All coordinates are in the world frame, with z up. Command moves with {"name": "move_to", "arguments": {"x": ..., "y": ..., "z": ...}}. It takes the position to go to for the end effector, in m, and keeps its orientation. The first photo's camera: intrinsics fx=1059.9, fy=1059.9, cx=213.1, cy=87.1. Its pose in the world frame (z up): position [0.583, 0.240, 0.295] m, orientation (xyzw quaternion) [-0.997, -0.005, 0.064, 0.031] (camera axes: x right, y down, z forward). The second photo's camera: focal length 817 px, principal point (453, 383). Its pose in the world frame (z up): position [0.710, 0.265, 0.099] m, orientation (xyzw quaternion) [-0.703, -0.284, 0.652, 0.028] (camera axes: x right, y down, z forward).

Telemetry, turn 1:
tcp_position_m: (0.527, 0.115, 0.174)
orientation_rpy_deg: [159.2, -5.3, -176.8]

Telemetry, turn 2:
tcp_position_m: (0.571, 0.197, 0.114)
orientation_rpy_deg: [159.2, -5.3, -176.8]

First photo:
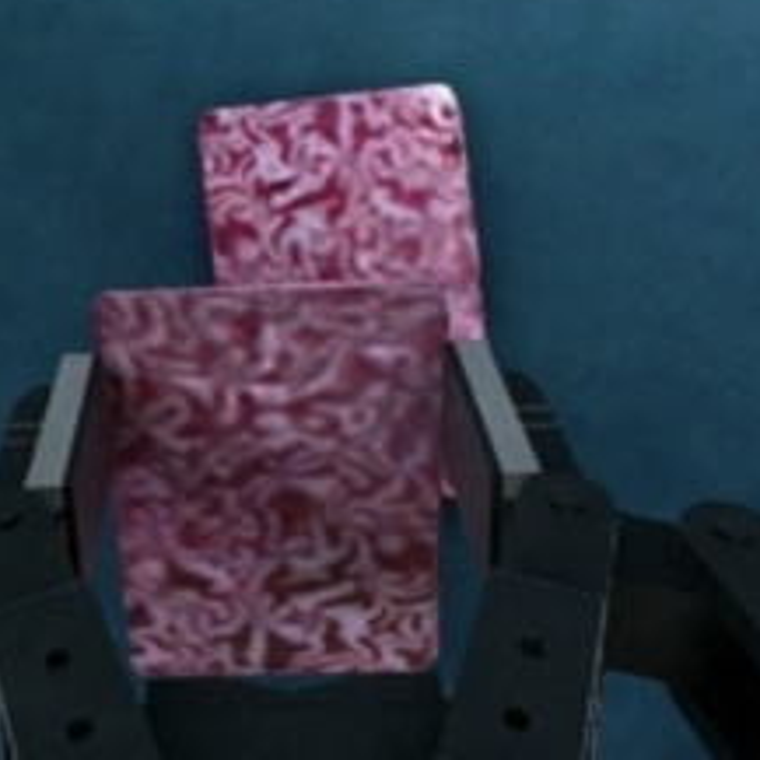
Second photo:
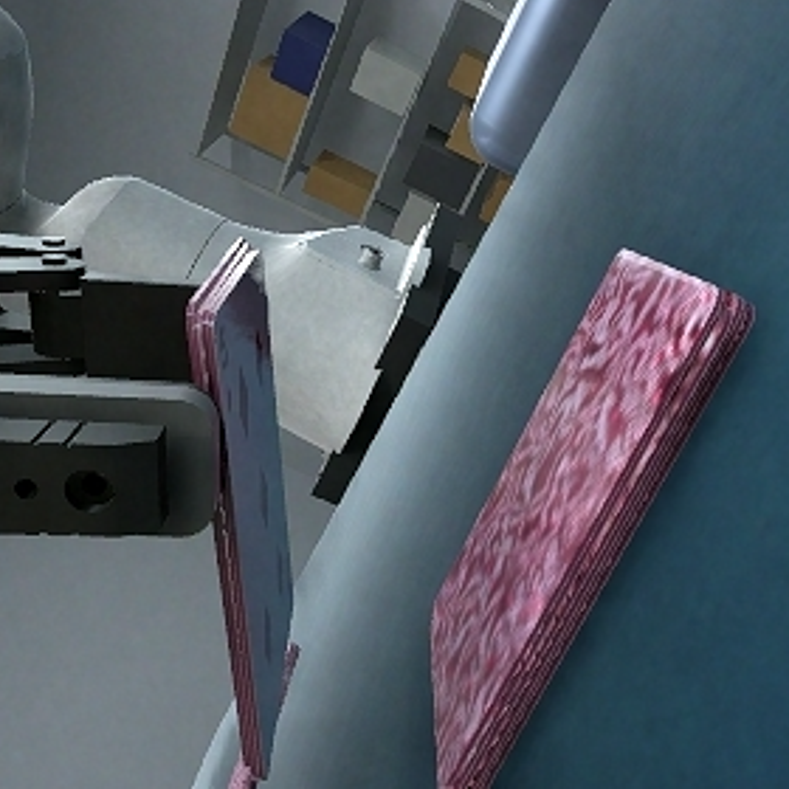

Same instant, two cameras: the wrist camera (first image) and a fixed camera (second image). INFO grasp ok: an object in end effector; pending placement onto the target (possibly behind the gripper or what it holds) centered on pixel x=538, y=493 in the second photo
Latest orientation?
[159.2, -5.3, -176.8]
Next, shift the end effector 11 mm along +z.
{"name": "move_to", "arguments": {"x": 0.571, "y": 0.197, "z": 0.125}}
